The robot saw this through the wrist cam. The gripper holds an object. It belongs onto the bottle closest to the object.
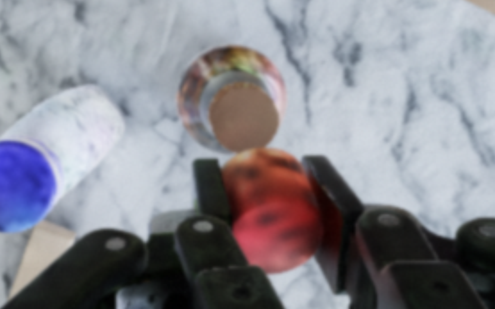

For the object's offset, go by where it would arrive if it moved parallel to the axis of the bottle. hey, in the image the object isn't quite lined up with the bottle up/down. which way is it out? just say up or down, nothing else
down
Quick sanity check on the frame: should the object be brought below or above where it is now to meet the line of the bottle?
Above
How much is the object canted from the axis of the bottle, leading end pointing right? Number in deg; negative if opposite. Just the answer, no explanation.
-6
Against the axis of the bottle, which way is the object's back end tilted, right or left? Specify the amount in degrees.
right, 6°
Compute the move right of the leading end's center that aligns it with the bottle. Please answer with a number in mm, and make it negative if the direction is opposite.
-2
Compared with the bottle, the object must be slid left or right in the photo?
Left
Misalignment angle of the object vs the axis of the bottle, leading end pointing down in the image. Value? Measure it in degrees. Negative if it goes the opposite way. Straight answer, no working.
-24
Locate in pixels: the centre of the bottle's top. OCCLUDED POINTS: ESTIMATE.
(245, 120)
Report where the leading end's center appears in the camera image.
(259, 186)
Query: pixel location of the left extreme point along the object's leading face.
(212, 188)
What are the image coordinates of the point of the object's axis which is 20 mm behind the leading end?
(274, 235)
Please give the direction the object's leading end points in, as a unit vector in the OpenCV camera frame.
[-0.04, -0.55, 0.84]
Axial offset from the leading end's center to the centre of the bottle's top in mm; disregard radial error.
Can't tell exactly from nearly end-on: roughly 13 to 33 mm. A look from the side would settle it.
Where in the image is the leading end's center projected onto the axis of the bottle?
(252, 131)
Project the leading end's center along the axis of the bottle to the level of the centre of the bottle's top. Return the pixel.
(250, 168)
